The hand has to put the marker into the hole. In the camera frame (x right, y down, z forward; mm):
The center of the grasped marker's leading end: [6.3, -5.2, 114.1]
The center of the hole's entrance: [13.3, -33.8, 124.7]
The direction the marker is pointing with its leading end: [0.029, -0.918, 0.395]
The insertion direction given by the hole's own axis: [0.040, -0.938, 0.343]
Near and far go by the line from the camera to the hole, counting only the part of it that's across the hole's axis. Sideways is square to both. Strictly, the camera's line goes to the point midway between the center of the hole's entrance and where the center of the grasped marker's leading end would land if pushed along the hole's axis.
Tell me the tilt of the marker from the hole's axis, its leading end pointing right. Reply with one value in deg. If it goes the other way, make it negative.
-1

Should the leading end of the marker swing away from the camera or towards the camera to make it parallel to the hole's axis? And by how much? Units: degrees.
Towards, 3 deg

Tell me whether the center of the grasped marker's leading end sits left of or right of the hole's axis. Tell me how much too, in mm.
Left, 5.8 mm

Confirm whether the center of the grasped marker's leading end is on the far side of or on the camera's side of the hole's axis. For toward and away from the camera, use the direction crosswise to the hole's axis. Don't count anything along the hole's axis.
Camera's side
